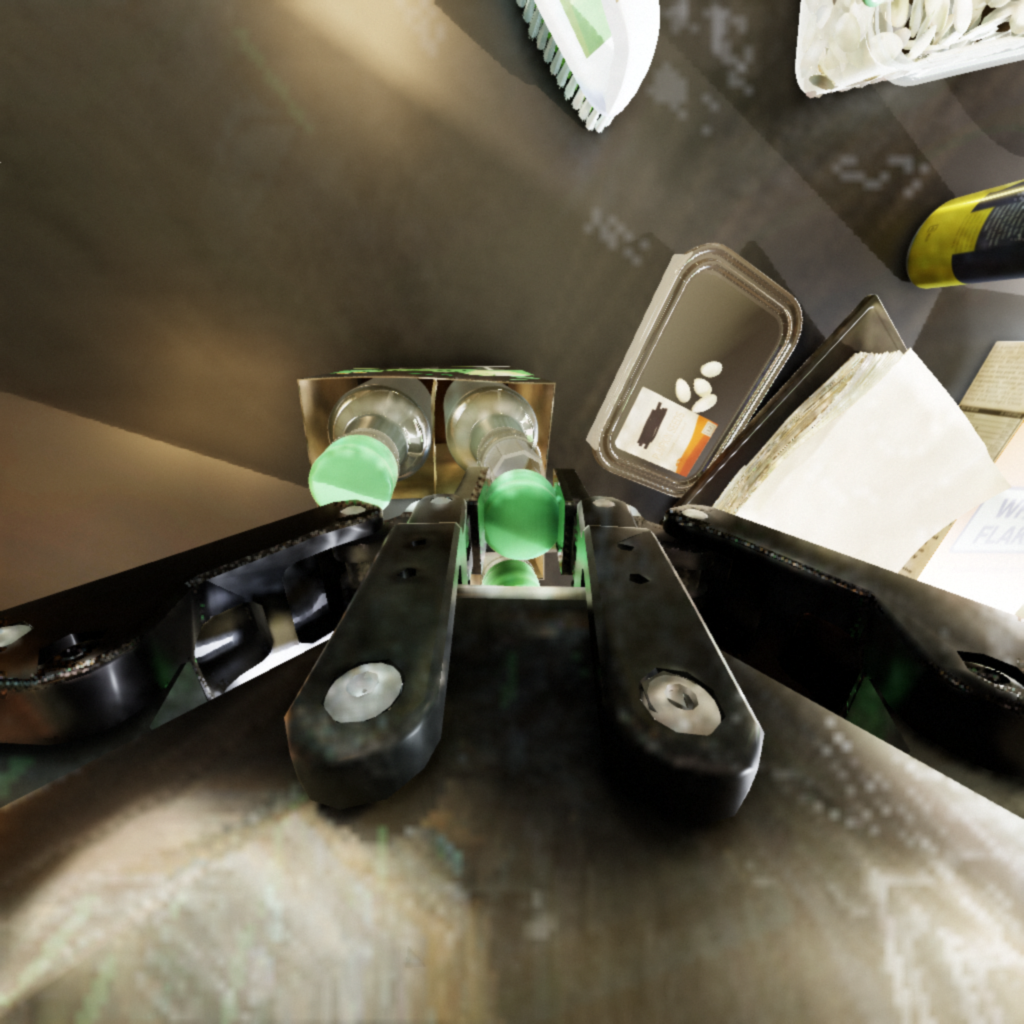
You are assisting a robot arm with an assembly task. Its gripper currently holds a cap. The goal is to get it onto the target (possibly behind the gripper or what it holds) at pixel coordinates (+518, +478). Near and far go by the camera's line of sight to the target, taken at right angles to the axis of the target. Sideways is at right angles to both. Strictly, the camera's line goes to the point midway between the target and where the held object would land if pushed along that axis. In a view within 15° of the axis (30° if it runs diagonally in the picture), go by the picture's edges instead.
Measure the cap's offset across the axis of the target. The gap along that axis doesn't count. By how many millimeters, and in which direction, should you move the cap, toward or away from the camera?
6.7 mm toward the camera

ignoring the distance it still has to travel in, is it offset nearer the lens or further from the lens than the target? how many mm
further from the lens, 6.7 mm

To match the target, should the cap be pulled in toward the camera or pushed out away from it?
Pulled in

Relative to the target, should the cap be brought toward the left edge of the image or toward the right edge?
It should be brought toward the right edge.

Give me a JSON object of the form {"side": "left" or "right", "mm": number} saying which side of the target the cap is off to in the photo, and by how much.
{"side": "left", "mm": 3.7}

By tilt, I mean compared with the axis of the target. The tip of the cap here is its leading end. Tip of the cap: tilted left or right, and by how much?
Right by 8°

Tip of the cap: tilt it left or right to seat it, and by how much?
Left by 8°

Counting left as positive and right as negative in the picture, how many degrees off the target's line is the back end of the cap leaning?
8°

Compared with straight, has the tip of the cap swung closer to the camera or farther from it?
farther
